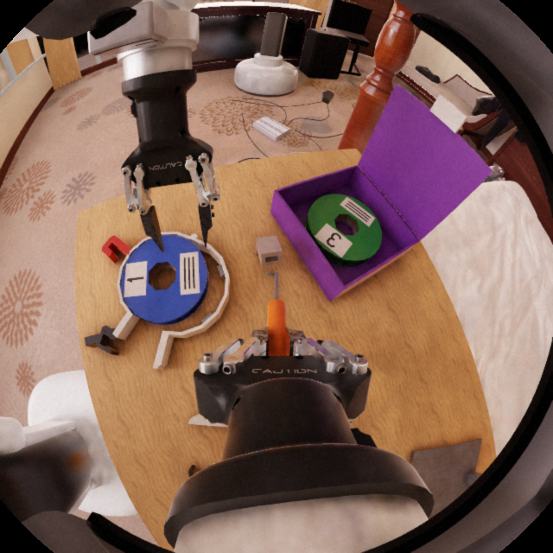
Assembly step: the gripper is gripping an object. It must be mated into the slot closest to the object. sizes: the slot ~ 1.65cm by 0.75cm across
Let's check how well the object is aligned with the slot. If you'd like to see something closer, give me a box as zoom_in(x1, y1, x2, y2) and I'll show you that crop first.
zoom_in(220, 200, 320, 300)
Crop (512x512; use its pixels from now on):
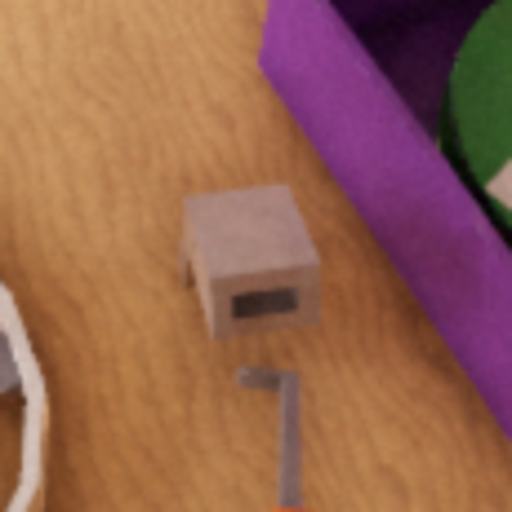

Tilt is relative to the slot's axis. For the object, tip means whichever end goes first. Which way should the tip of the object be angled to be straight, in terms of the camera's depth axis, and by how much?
Toward the camera, 4°

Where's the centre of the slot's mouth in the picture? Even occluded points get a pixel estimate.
(265,302)

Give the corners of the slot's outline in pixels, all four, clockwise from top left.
(232,295), (299,286), (298,310), (233,319)

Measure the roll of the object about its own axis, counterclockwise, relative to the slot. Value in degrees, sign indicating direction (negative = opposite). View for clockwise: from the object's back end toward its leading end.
-9

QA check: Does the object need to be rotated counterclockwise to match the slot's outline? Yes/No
Yes

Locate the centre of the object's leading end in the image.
(267,375)

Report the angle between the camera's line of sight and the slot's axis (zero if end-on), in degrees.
38°

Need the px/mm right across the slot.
4.1

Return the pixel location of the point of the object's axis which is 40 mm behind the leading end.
(265,499)

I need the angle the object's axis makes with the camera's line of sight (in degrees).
40°

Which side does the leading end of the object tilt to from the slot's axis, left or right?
Right

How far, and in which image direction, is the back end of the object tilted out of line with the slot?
12° to the left

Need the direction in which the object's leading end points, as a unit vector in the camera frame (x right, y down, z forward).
[0.00, -0.65, 0.76]

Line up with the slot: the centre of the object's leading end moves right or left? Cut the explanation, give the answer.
Right

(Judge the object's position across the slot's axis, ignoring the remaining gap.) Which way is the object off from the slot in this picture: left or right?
left

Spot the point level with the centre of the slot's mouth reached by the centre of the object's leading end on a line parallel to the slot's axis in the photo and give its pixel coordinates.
(246,310)

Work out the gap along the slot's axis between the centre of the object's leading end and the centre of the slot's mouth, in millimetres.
25.4 mm

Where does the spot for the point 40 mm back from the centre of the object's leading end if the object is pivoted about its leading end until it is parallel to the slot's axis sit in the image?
(308,497)
